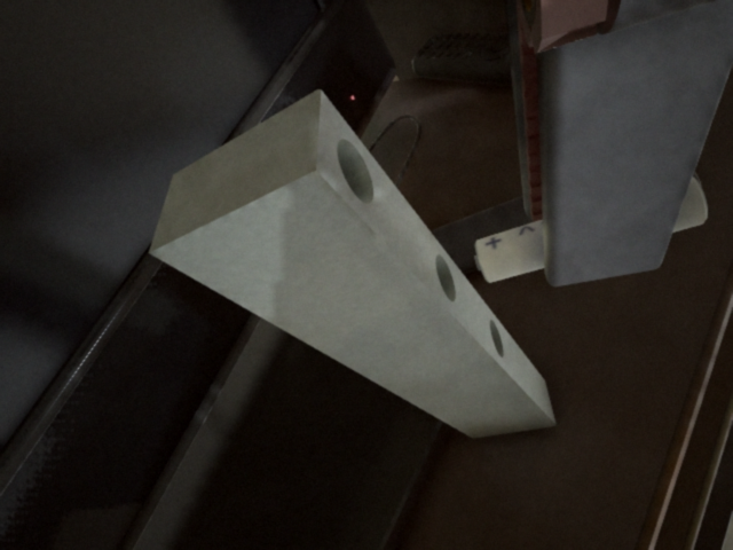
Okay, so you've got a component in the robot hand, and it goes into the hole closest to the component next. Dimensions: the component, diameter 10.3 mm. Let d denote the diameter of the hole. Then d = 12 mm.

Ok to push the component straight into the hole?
Not yet. Swing the component's back end 3° towards the camera, pivoting on its leading end. Move the component 0.0011 m down in the image and 0.0011 m away from the camera. Then slide it straight in.
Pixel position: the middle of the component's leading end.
(476, 263)
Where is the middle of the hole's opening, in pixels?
(445, 278)
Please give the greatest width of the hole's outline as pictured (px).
50 px
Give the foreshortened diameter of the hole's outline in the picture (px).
13 px
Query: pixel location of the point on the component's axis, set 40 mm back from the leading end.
(672, 205)
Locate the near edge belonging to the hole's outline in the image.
(439, 280)
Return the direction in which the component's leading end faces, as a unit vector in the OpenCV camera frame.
[-0.89, 0.28, 0.37]
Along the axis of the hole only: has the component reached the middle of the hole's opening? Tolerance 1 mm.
No
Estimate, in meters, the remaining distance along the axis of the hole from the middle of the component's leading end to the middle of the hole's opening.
0.0084 m
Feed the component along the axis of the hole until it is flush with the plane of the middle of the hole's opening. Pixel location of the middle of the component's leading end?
(443, 274)
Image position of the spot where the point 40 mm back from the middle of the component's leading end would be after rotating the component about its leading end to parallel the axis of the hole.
(673, 199)
